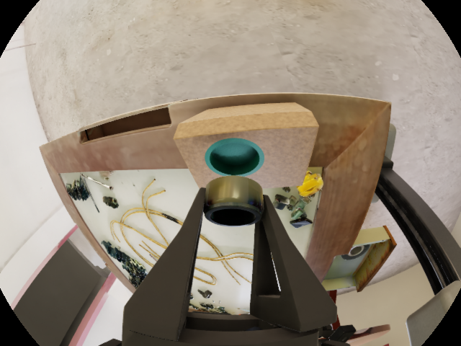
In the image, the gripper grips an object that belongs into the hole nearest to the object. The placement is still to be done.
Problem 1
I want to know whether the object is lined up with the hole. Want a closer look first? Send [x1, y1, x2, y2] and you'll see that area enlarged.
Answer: [150, 110, 290, 250]
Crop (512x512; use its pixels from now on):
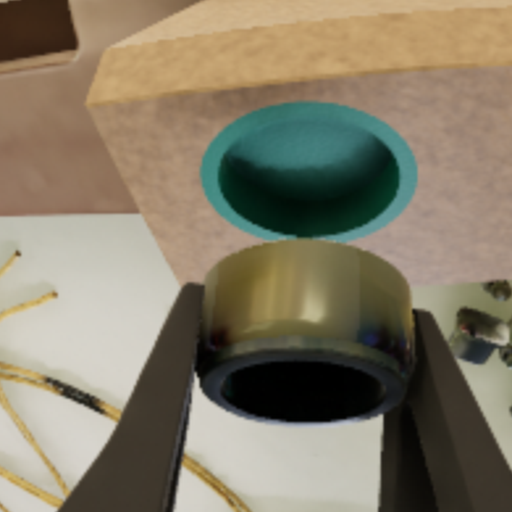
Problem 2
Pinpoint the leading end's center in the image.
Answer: [306, 296]
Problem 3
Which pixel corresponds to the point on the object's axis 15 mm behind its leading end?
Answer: [303, 378]
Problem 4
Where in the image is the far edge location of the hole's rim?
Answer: [308, 237]
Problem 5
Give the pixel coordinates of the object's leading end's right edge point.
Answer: [409, 298]
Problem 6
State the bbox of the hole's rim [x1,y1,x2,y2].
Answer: [217, 116, 399, 237]
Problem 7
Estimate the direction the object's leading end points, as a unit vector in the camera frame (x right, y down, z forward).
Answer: [0.04, -0.80, 0.59]
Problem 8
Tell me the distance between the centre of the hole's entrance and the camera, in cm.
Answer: 13.1 cm
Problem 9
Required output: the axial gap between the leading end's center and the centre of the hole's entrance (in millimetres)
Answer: 29.9 mm
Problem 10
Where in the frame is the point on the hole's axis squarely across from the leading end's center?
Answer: [307, 312]
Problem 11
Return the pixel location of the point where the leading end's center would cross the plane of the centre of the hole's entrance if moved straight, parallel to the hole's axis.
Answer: [307, 164]
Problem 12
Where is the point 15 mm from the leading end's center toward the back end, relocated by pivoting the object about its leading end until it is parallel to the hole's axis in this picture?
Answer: [304, 378]
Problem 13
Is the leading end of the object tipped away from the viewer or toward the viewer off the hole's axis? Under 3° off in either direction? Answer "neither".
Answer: neither
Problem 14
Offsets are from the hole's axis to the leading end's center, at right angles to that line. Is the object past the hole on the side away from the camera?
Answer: No
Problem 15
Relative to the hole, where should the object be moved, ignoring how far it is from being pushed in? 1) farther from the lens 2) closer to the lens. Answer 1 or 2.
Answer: 1
